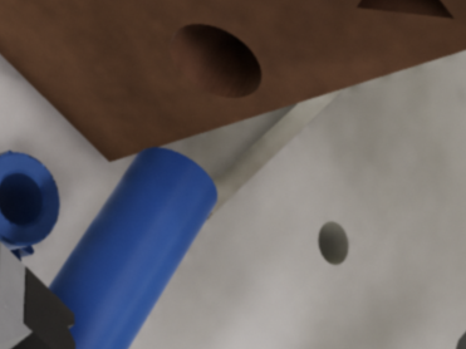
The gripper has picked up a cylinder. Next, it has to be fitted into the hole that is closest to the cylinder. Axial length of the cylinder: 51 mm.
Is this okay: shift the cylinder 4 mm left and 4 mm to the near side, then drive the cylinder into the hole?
Yes. It's already straight, so go ahead.

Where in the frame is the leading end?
[177, 177]

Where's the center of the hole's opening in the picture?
[214, 62]

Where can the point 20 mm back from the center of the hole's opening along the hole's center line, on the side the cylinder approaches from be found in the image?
[159, 152]

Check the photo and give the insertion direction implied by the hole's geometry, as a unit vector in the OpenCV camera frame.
[0.45, -0.75, 0.48]

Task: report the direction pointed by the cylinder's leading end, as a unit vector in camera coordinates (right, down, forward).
[0.47, -0.74, 0.48]

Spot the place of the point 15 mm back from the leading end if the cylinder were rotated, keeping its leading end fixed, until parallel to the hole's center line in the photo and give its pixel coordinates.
[133, 251]

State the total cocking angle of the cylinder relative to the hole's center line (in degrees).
2
